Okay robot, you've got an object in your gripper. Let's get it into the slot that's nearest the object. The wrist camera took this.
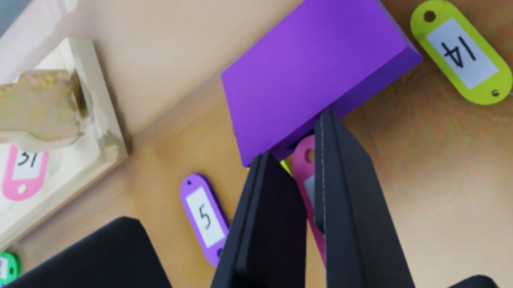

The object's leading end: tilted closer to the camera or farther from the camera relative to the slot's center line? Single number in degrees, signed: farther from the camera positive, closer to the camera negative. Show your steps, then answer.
If it were straight, the object would be seen about 69° from end-on
It's seen about 70° from end-on
Its back end leans 70 - 69 = 1° farther from the camera, so its leading end points closer to the camera
Answer: -1
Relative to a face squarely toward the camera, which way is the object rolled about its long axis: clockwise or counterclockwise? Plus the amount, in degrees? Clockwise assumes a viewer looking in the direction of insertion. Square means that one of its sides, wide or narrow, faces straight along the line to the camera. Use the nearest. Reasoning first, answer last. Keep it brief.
Across its leading end, its midline runs from [296, 146] to [315, 131]
Square to the camera, that would run from [292, 145] to [319, 133]
So it's rolled about 35° counterclockwise
Answer: Counterclockwise, 35 degrees
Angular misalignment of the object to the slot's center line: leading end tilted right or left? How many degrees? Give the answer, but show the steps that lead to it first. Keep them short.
Leading end at [305, 139]
10 mm back along its center line: [316, 165]
If it were straight, that would be at [316, 165]
The difference has a component of 0.6 px right
At about 2.91 px/mm, that's 0.6 / 2.91 = 0.2 mm
Its back end leans asin(0.2 / 10) = 1° that way, so its leading end points left
Answer: Left, 1 degree
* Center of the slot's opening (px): [310, 133]
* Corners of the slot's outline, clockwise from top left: [285, 148], [329, 116], [336, 118], [292, 149]
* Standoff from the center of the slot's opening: 1.6 mm
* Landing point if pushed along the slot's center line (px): [304, 135]
